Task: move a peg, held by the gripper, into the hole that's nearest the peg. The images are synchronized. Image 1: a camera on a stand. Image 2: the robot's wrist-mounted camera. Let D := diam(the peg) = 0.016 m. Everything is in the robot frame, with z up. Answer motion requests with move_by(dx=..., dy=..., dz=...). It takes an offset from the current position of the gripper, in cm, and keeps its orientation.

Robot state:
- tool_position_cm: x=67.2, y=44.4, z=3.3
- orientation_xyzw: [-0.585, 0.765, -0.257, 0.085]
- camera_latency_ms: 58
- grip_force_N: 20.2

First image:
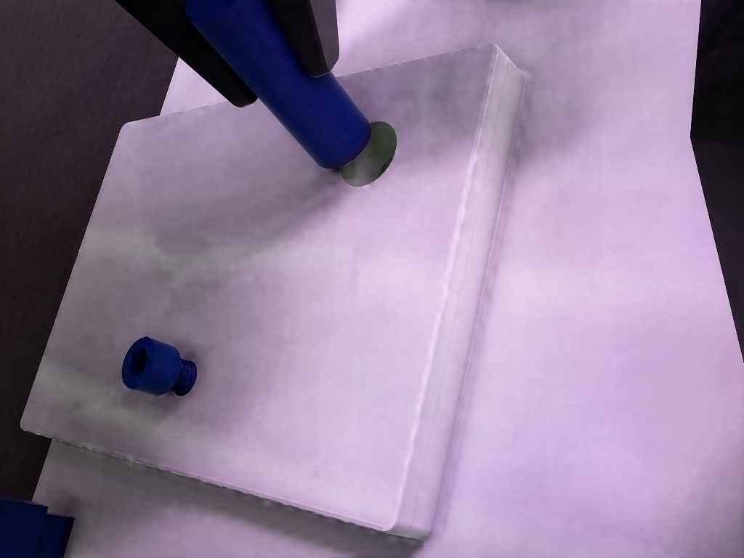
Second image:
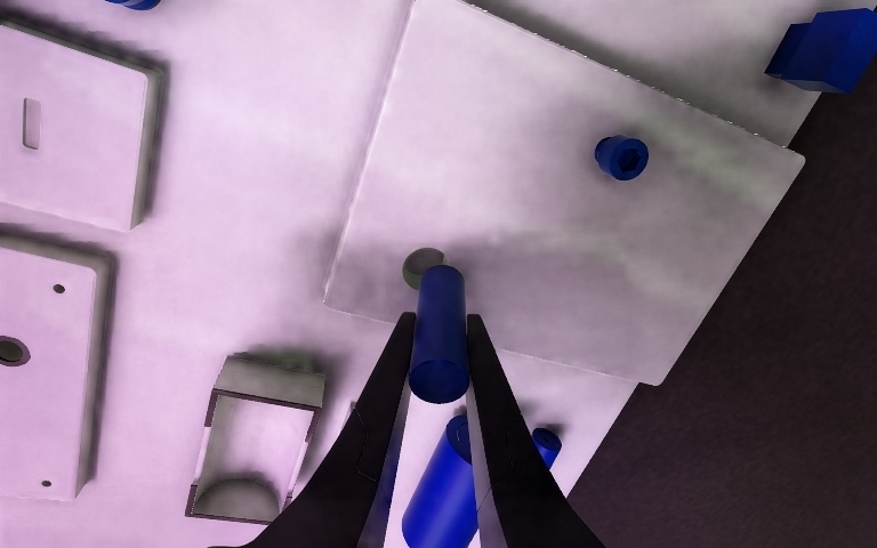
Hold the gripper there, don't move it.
move_by(dx=0.0, dy=0.0, dz=0.0)
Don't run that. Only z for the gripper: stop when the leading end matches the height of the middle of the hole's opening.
move_by(dx=0.0, dy=0.0, dz=-0.3)
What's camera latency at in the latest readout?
58 ms
